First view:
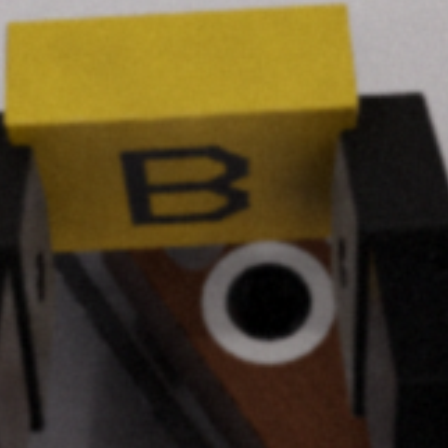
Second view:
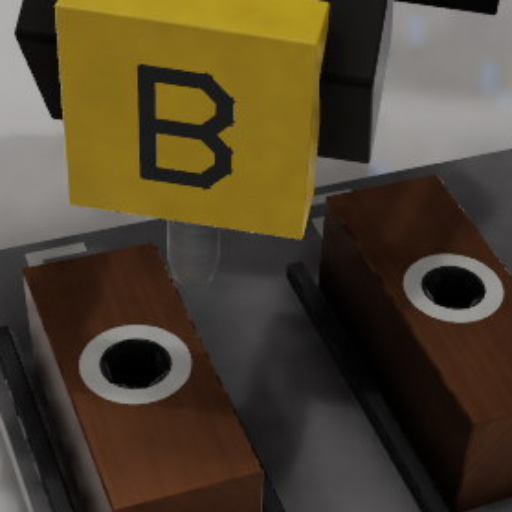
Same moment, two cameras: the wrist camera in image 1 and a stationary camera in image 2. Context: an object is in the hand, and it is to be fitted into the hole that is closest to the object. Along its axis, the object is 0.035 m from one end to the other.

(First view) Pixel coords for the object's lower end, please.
[194, 249]
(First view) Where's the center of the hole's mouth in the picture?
[269, 302]
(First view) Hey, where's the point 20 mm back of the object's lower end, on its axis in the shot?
[186, 153]
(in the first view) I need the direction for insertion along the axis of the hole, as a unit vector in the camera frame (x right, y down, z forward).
[0.03, 0.58, 0.82]
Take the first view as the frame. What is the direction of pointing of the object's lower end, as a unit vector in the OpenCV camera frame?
[0.03, 0.54, 0.84]
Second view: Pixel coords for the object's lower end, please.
[193, 276]
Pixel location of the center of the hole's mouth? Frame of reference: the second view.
[135, 363]
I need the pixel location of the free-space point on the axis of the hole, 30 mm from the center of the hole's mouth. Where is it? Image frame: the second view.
[125, 171]
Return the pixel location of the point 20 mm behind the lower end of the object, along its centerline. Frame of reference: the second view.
[194, 131]
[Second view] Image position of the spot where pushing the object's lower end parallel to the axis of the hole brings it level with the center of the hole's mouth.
[193, 367]
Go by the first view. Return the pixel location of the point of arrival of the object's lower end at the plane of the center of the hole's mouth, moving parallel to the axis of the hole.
[200, 313]
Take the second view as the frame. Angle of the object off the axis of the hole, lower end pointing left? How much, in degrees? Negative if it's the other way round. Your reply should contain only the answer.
1
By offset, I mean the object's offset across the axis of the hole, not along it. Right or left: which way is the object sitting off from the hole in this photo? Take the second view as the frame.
right
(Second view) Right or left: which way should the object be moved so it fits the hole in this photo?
left
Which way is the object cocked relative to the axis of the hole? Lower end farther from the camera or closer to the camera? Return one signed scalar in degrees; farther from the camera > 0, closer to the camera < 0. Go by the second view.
-3
